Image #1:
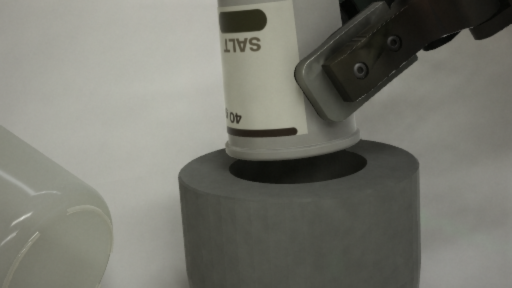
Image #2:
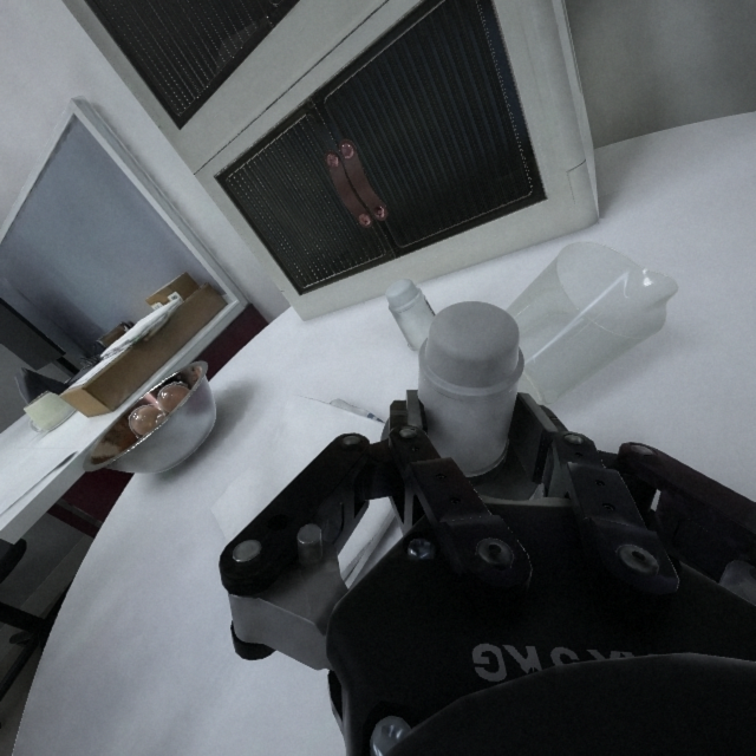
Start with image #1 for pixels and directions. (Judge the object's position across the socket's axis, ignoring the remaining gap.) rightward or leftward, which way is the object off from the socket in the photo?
leftward

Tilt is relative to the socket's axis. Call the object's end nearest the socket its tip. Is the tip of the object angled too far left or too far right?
Too far right

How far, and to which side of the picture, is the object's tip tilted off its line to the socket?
2.5° to the right

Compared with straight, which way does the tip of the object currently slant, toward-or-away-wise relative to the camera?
Toward the camera
